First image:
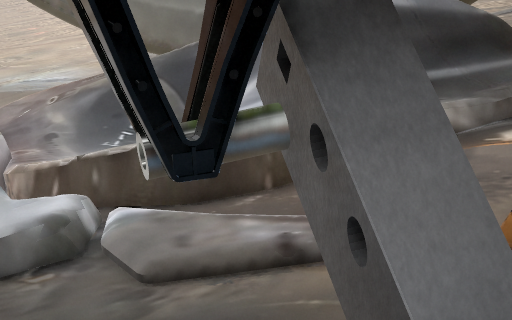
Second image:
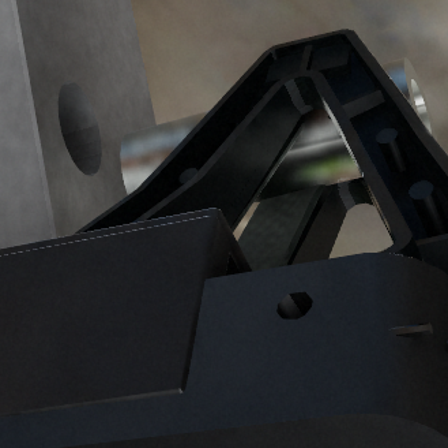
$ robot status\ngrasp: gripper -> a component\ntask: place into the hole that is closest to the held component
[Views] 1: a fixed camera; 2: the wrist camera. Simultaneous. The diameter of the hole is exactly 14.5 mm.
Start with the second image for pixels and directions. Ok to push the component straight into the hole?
No. Shift the component 9.5 mm toward the top of the picture and 1.9 mm away from the viewer. Then slide it straight in.
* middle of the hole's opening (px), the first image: (318, 147)
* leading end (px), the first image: (281, 126)
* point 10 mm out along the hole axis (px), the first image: (286, 154)
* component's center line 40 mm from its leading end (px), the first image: (149, 154)
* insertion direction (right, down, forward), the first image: [0.95, -0.20, 0.25]
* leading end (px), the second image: (140, 179)
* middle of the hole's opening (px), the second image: (80, 127)
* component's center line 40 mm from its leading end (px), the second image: (406, 111)
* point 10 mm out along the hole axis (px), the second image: (139, 111)
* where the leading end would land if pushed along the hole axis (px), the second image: (91, 192)
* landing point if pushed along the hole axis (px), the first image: (308, 120)
